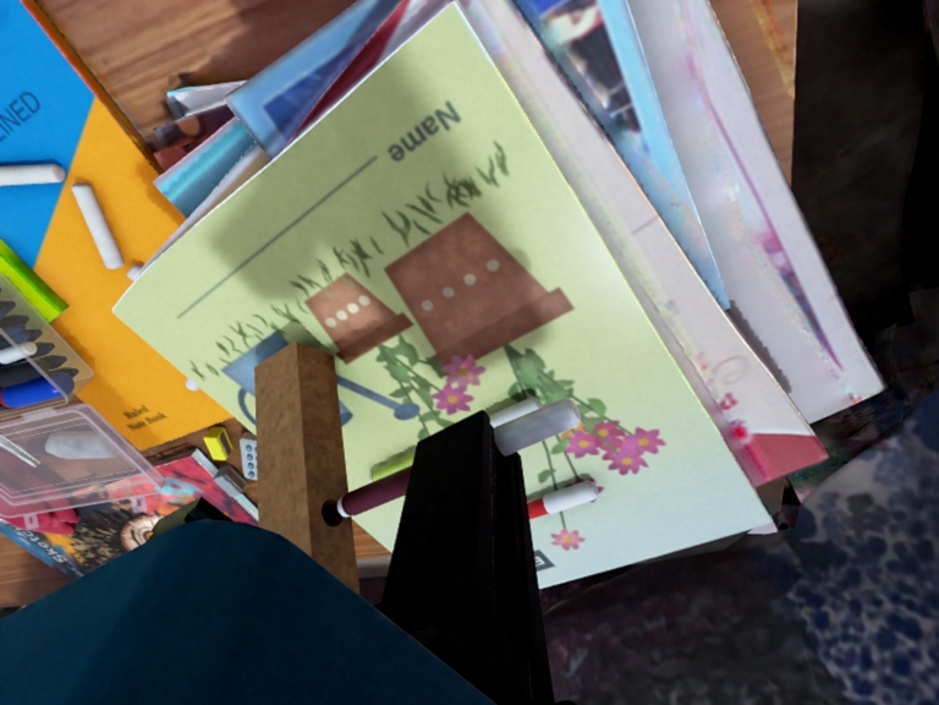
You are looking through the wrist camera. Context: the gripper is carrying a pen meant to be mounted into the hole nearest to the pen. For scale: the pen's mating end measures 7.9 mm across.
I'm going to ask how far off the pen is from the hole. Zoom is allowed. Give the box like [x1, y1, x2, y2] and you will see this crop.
[300, 430, 430, 560]
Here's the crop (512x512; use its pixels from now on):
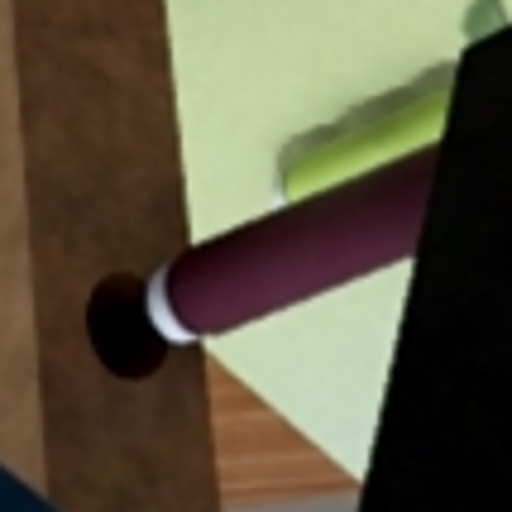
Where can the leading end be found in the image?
(162, 308)
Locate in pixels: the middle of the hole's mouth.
(128, 325)
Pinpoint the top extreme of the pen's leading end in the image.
(149, 272)
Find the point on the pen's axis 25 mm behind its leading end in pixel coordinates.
(394, 211)
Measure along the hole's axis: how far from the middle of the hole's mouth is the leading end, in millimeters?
2.5 mm
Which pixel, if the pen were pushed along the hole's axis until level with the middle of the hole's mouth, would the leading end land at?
(141, 317)
